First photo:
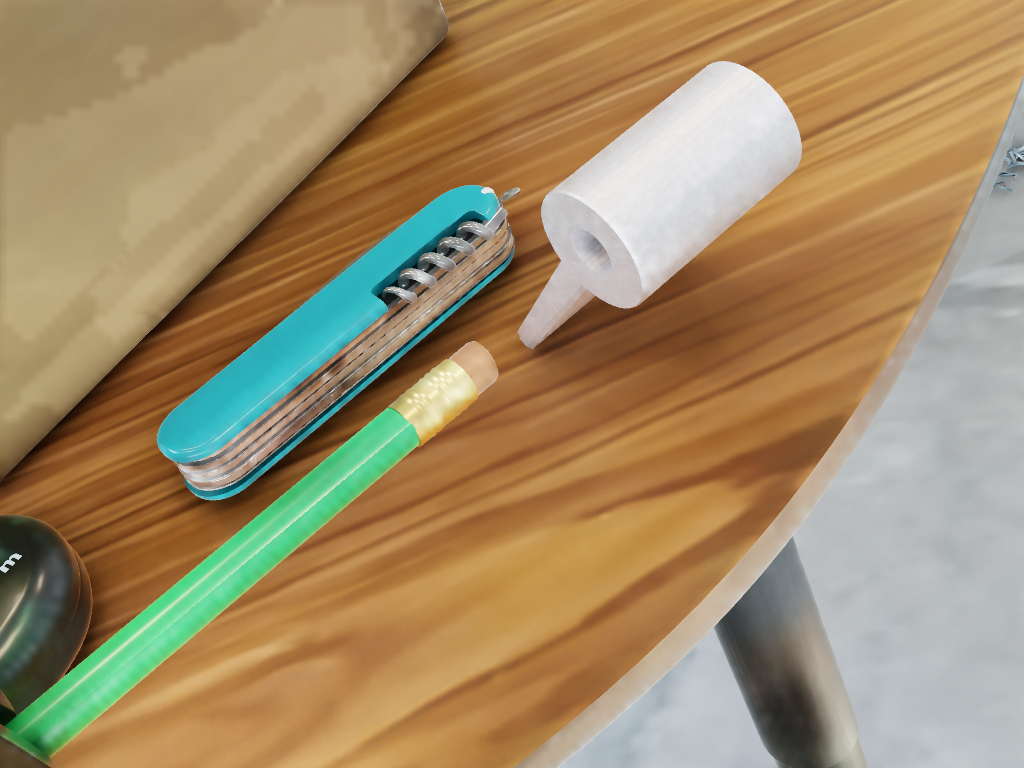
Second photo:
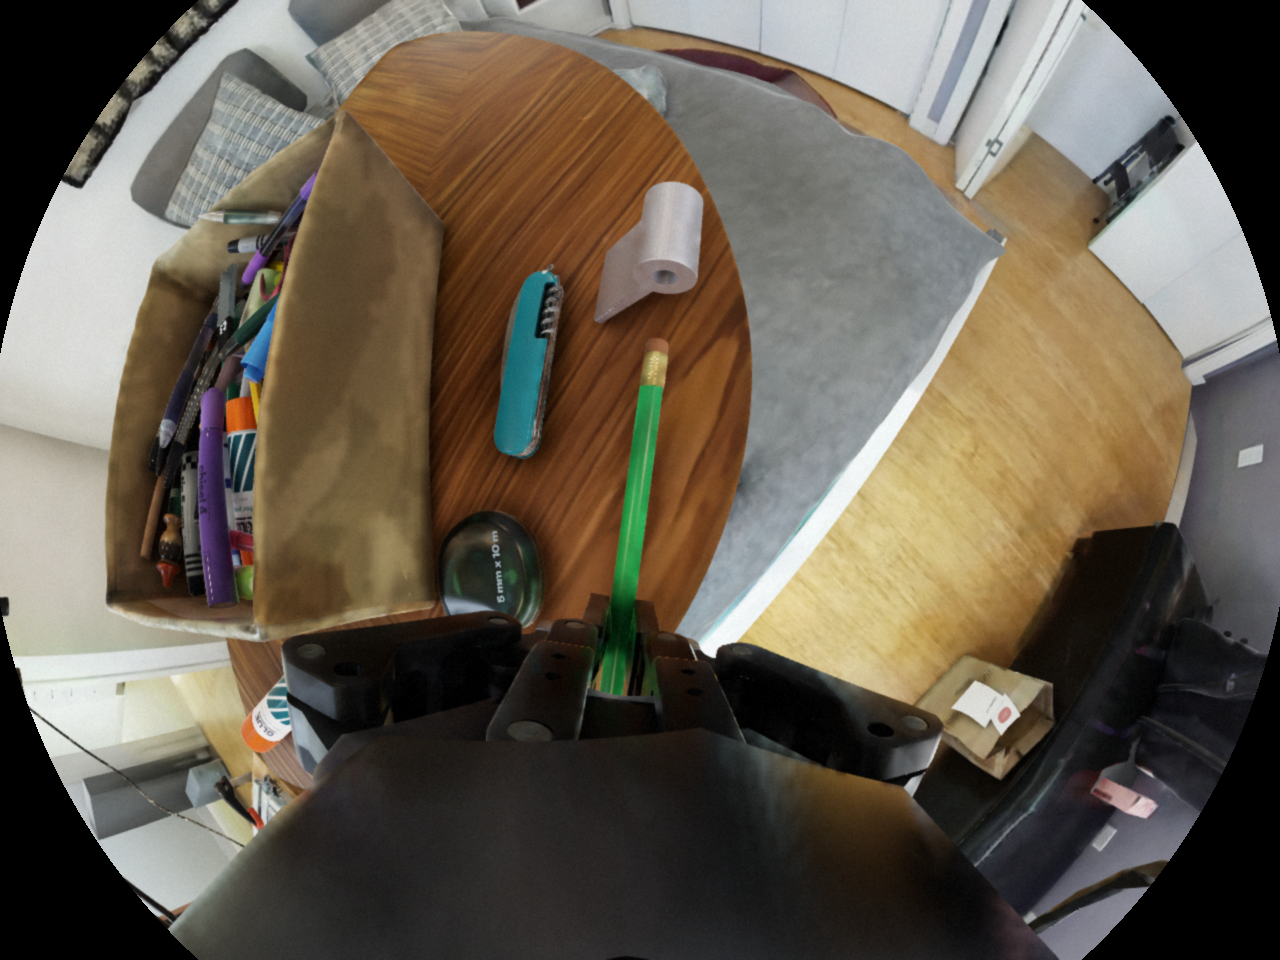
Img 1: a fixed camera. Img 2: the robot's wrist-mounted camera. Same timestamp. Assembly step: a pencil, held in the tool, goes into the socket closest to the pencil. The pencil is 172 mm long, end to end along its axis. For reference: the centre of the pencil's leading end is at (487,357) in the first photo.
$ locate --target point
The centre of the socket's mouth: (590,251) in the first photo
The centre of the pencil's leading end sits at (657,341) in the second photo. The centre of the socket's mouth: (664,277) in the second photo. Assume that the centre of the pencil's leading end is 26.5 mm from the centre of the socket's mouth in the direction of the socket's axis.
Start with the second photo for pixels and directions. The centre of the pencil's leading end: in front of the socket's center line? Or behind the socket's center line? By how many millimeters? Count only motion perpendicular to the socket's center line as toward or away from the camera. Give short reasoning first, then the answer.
The second photo: leading end at (657,341), socket at (664,277)
The first photo: leading end at (487,357), socket at (590,251)
Let g be the gap along the axis, d the offset away from the second photo's camera, and s the offset to the right in the second photo
s ≈ 0.3 mm
In the second photo it looks 24.2 mm out along the axis: 0.84 g + 0.55 d = 24.2
In the first photo it looks 2.5 mm across the axis (down is positive): 0.62 d + 0.78 s = 2.5
Solving: g = 26.4 mm, d = 3.7 mm
=> behind, 3.7 mm
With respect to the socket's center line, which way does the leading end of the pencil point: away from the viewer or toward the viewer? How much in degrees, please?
toward, 1 degree
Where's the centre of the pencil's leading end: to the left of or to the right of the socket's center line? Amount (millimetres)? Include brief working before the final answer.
Leading end at (657,341), socket at (664,277)
Gap along the axis ≈ 26.5 mm
Pushed straight in, it lands at (665,282)
Its miss has a component of 0.8 px to the right
Scale that way ≈ 2.55 px/mm
Offset = 0.8 / 2.55 = 0.3 mm
=> right, 0.3 mm
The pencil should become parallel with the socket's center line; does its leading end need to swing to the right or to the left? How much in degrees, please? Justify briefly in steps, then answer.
Leading end at (657,341)
50 mm back along its center line: (640,472)
If it were straight, that would be at (642,472)
The difference has a component of 1.2 px to the left
At about 2.86 px/mm, that's 1.2 / 2.86 = 0.4 mm
Its tail end leans asin(0.4 / 50) = 0° that way
=> 0 degrees
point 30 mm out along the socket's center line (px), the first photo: (466,354)
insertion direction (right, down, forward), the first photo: [0.72, -0.61, 0.33]
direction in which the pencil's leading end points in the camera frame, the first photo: [0.72, -0.62, 0.32]
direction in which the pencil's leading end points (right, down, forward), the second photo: [0.13, -0.99, 0.11]
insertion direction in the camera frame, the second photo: [0.12, -0.98, 0.12]
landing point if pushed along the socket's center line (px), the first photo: (594,266)
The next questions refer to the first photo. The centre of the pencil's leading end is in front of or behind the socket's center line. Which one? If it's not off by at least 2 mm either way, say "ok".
behind
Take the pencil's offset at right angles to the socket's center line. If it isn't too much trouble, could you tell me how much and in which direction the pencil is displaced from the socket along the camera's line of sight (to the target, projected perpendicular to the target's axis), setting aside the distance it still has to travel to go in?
2.7 mm away from the camera
